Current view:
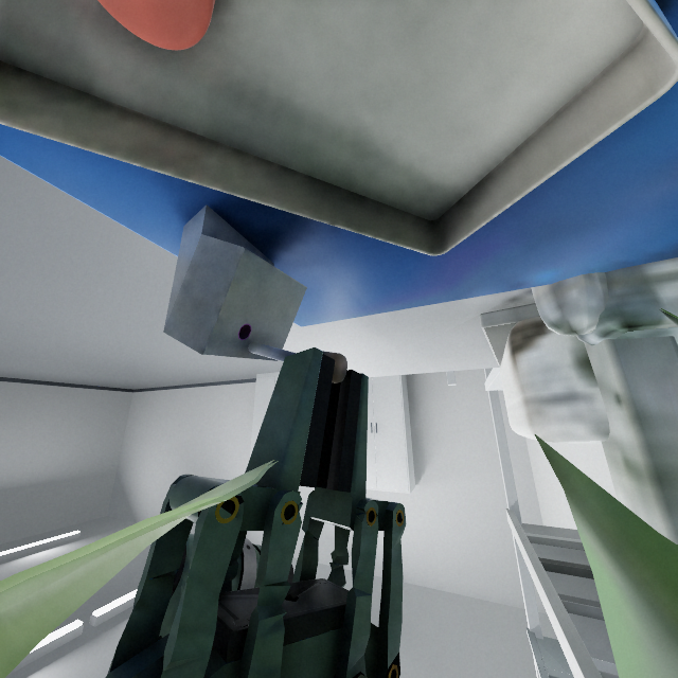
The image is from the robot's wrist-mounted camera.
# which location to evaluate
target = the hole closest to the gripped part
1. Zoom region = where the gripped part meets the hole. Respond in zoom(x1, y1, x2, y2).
zoom(200, 300, 310, 410)
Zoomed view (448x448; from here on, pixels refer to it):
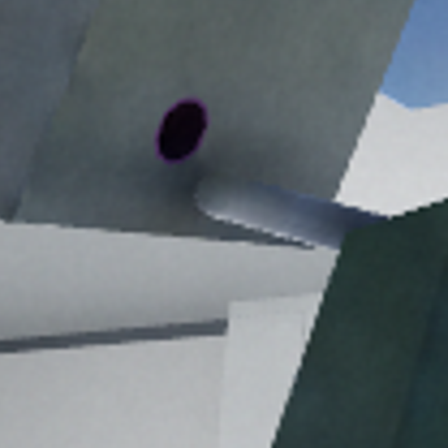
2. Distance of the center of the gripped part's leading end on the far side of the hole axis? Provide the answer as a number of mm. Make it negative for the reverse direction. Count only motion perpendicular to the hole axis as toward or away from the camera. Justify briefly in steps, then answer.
Leading end at (208, 192), hole at (182, 130)
Gap along the axis ≈ 1.0 mm
Pushed straight in, it lands at (202, 189)
Its miss has a component of 46.6 px away from the camera
Scale that way ≈ 5.11 px/mm
Offset = 46.6 / 5.11 = 9.1 mm
=> 9.1
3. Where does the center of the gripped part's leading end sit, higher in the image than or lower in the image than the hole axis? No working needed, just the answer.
Lower
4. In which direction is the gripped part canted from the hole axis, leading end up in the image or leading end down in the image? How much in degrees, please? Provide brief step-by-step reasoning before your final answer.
Leading end at (208, 192)
20 mm back along its center line: (325, 218)
If it were straight, that would be at (320, 249)
The difference has a component of 30.6 px up in the image
At about 7.95 px/mm, that's 30.6 / 7.95 = 3.8 mm
Its back end leans asin(3.8 / 20) = 11° that way, so its leading end points down in the image
=> Down, 11°
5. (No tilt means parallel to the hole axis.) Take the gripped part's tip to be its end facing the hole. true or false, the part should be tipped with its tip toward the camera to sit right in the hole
true
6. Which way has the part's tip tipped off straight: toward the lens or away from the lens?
Away from the lens, by 5°.
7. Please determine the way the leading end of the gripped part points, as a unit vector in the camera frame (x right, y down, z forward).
[-0.89, -0.15, 0.43]
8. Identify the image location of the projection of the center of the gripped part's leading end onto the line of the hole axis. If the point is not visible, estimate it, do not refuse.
(187, 133)
